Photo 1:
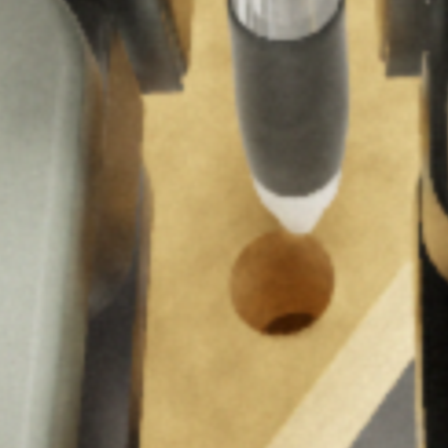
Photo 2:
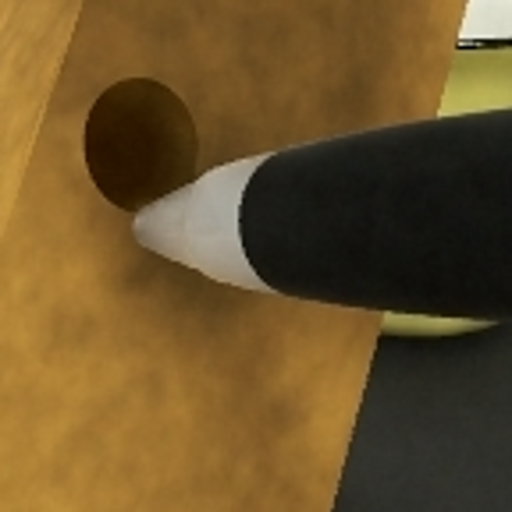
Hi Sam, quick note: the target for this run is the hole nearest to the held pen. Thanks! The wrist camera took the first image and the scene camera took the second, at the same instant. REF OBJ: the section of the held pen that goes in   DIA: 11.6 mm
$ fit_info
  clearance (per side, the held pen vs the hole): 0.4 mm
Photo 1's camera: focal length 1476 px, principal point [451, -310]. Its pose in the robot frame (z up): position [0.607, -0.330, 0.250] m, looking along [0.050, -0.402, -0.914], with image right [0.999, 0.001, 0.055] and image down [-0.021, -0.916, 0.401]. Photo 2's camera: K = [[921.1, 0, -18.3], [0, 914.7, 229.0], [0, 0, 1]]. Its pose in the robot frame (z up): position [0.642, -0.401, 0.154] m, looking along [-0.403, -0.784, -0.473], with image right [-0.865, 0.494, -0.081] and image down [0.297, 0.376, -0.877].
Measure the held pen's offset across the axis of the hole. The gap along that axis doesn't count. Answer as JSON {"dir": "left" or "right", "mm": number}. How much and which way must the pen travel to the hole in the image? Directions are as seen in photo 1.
{"dir": "left", "mm": 3.1}
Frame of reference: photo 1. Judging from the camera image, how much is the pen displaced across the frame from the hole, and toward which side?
3.1 mm toward the right
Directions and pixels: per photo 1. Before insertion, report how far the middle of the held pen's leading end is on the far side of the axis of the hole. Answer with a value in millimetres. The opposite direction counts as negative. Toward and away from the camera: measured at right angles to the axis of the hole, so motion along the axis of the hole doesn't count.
+6.7
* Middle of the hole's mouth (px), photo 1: [282, 281]
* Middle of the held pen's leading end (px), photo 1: [300, 218]
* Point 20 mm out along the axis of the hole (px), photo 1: [270, 210]
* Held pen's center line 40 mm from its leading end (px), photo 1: [290, 59]
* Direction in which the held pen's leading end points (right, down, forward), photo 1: [-0.05, 0.67, 0.74]
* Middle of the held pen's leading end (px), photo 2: [150, 227]
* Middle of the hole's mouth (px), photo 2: [142, 145]
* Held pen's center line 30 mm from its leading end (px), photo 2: [436, 217]
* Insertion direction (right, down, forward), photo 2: [-0.42, 0.01, 0.91]
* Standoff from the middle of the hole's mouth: 0.8 mm
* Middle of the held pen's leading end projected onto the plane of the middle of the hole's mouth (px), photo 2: [145, 227]
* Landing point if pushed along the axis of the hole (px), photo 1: [300, 221]
